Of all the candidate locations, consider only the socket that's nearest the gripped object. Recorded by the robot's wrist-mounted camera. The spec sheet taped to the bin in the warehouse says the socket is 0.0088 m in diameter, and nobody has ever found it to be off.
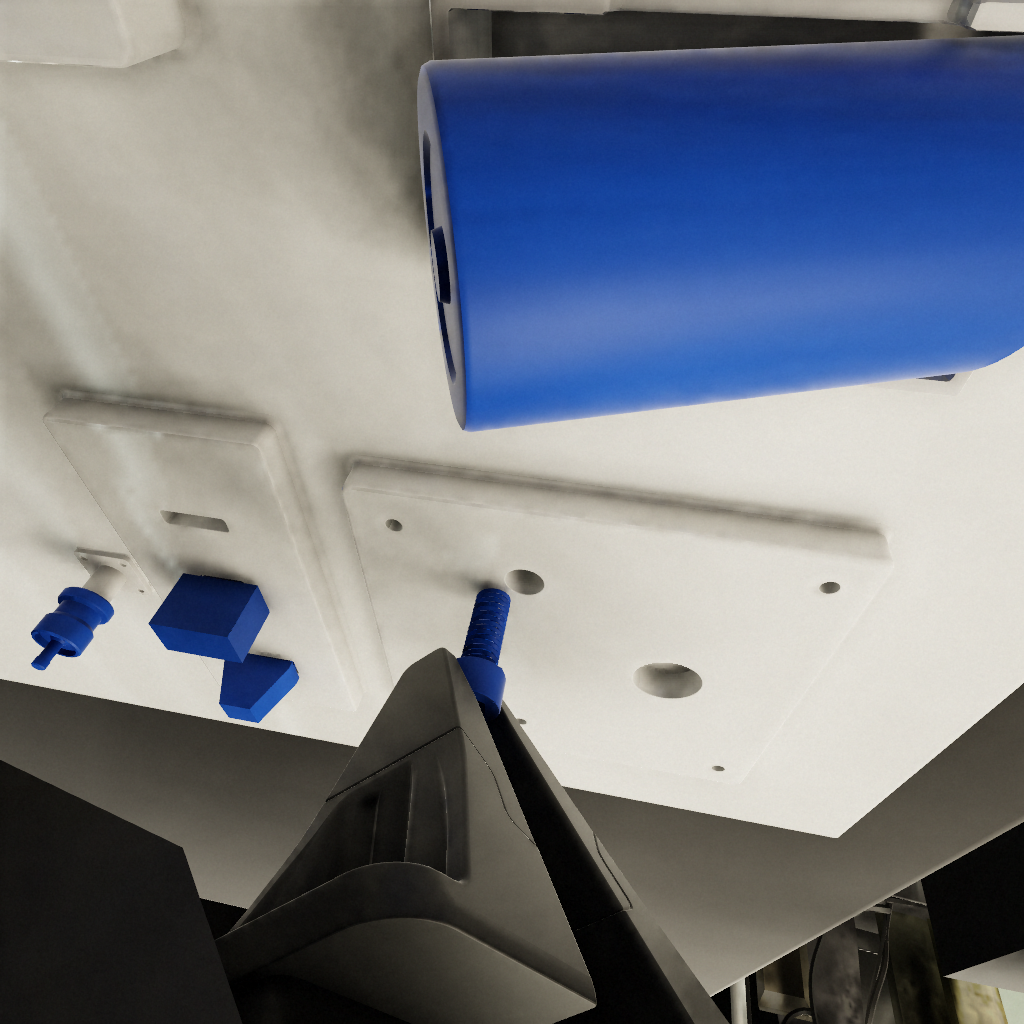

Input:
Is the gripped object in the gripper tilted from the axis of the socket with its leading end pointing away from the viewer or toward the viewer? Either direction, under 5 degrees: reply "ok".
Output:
ok

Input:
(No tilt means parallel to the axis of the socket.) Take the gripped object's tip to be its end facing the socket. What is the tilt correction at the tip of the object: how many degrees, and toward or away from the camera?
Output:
4° toward the camera

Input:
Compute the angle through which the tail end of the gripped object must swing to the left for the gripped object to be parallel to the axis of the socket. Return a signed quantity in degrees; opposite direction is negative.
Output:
1

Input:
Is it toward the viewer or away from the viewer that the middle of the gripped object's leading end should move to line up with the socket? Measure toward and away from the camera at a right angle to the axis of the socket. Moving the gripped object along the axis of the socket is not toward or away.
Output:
Toward

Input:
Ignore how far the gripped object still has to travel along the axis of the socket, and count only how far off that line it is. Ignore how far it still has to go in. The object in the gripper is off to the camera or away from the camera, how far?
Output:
Away from the camera, 7 mm.
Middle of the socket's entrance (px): [524, 582]
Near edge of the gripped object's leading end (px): [496, 588]
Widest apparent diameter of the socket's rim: 39 px
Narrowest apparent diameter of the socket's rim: 24 px
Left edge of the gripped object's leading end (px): [476, 595]
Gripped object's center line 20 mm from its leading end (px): [476, 672]
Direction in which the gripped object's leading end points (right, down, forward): [0.16, -0.67, 0.73]
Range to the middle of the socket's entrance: 14.3 cm
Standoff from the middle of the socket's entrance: 2 mm
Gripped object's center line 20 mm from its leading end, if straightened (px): [474, 675]
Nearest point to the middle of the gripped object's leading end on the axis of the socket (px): [522, 588]
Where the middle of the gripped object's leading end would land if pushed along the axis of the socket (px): [495, 593]
